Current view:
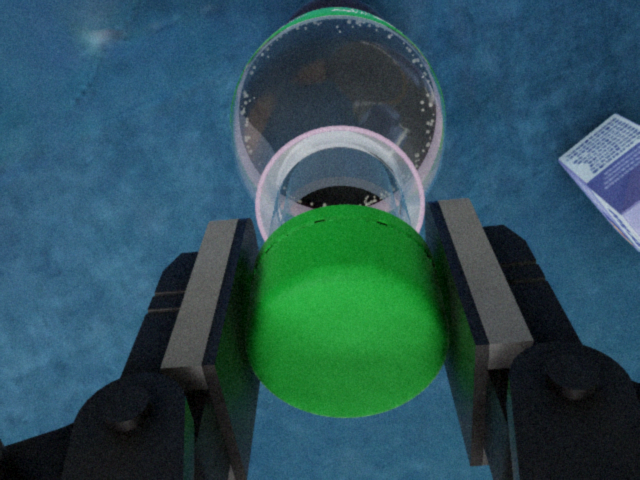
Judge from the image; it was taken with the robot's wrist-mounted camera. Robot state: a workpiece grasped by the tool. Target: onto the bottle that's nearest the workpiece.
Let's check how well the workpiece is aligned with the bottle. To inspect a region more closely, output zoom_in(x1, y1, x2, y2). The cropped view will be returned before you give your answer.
zoom_in(180, 80, 530, 430)
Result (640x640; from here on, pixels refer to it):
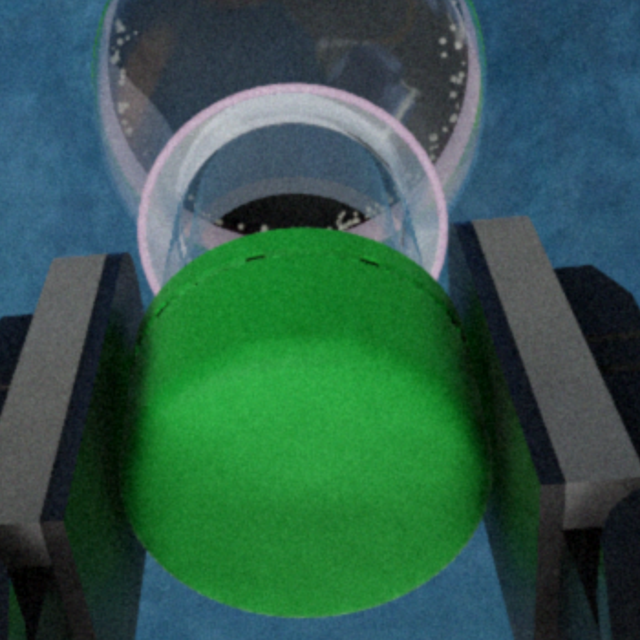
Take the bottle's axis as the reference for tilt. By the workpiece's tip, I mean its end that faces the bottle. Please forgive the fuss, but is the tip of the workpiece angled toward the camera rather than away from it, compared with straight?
Yes
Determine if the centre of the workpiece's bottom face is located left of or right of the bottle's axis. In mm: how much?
0.4 mm right
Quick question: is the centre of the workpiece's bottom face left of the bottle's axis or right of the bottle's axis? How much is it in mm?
0.4 mm right
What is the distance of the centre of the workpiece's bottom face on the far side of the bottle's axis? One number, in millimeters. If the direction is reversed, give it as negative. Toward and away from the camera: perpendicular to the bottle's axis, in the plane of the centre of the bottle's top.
4.9
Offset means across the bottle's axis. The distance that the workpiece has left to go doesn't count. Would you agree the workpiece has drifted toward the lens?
No
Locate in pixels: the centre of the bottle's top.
[293, 304]
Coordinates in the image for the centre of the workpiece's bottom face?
[299, 371]
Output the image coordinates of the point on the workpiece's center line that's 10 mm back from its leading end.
[303, 444]
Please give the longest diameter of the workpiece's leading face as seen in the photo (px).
336
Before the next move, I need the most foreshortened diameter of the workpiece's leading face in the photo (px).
266
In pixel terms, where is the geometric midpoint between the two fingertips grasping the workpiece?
[299, 358]
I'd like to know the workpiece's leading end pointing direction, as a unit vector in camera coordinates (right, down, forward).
[0.01, -0.55, 0.83]
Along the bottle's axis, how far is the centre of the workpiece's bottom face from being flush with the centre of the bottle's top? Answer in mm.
4.1 mm
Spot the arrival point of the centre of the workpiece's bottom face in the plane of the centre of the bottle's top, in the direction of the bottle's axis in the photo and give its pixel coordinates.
[299, 350]
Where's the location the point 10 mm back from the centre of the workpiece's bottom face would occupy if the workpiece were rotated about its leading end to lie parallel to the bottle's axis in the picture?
[301, 429]
